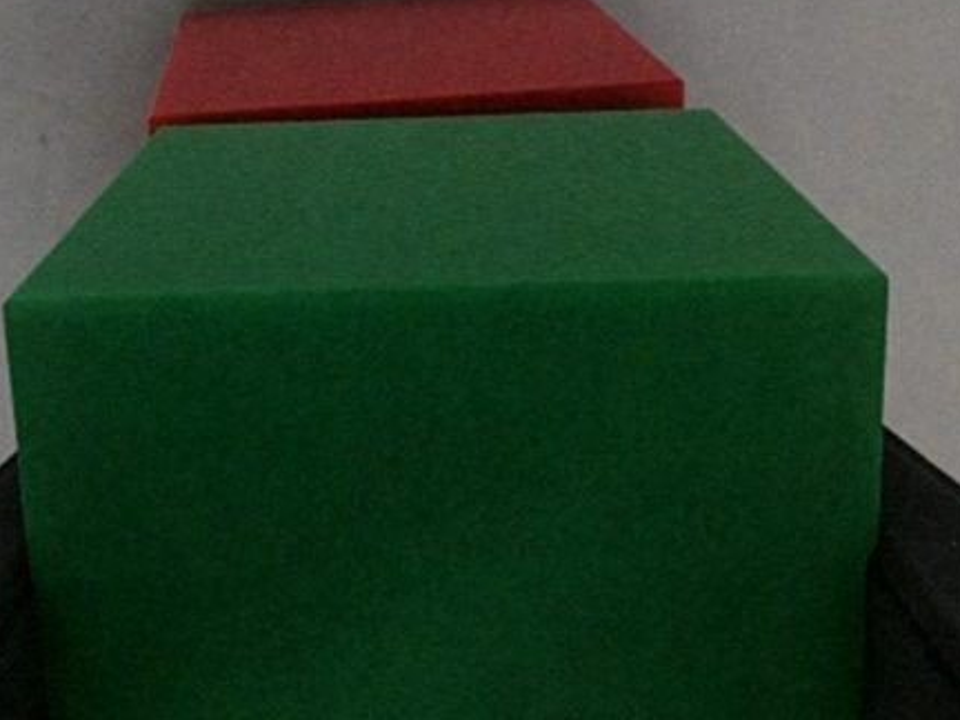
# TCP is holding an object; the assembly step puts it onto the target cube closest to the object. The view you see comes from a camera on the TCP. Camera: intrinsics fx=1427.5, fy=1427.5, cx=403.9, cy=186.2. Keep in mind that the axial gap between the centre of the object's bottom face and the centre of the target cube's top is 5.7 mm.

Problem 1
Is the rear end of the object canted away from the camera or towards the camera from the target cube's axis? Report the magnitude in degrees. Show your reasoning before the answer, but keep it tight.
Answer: If it were straight, the object would be seen about 26° from end-on
It's seen about 21° from end-on
Its rear end leans 26 - 21 = 5° towards the camera, so its leading end points away from the camera
Answer: Towards, 5 degrees
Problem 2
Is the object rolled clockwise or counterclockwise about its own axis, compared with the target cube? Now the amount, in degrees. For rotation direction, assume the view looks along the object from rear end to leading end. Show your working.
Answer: Across its leading end, its midline runs from [178, 385] to [709, 369]
Matched to the target cube, that would run from [178, 388] to [709, 365]
So it's rolled about 1° clockwise
Answer: Clockwise, 1 degree
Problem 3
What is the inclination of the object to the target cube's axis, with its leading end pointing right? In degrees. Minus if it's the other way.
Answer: 4
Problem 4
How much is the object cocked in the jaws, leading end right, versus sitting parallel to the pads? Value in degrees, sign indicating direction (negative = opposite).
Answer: 0
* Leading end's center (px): [443, 377]
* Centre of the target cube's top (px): [431, 346]
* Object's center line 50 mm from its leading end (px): [455, 684]
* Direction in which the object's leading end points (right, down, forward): [0.01, -0.24, 0.97]
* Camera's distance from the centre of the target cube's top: 14.0 cm
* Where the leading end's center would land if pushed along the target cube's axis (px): [436, 351]
